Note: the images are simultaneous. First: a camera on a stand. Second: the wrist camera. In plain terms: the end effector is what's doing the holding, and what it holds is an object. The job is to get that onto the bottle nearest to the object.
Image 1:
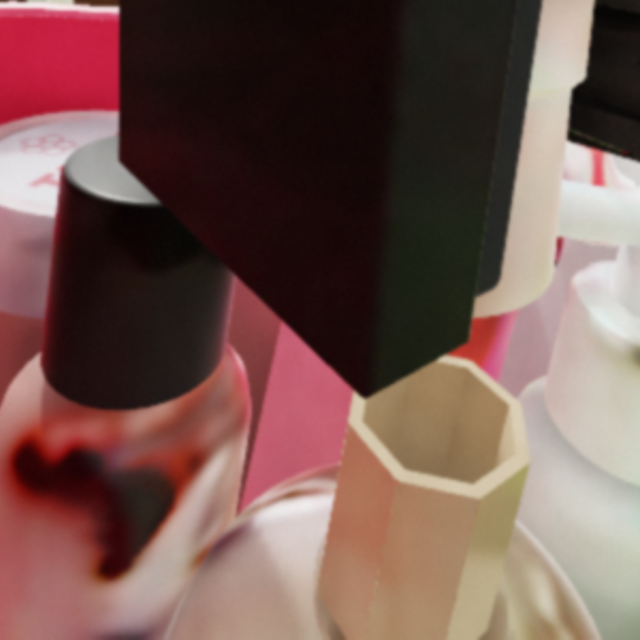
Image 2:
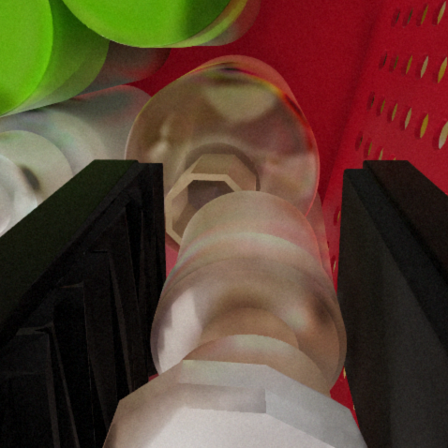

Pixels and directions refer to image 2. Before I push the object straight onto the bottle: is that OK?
Not yet. Swing the object's rear end 4° toward the viewer, pivoting on its leading end. Move the object 9.3 mm to the left and 3.2 mm away from the viewer. Then push it straight on.
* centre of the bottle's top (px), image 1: [437, 411]
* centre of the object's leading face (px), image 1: [418, 238]
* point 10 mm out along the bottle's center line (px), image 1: [456, 329]
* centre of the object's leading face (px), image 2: [249, 255]
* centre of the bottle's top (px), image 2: [208, 216]
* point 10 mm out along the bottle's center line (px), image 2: [202, 232]
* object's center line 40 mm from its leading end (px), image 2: [236, 437]
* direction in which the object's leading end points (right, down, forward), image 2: [0.02, -0.31, 0.95]
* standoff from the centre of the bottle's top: 23.3 mm
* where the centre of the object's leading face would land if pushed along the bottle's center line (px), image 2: [254, 213]
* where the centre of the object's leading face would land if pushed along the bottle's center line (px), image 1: [373, 459]

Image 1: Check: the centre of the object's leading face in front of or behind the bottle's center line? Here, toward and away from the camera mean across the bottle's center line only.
in front

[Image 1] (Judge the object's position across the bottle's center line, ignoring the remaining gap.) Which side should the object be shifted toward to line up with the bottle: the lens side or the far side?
the far side

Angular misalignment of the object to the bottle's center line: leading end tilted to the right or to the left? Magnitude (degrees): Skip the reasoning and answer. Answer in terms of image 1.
right, 4°

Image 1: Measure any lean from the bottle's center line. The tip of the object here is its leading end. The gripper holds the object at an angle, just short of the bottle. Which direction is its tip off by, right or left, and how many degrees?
Right, 4 degrees
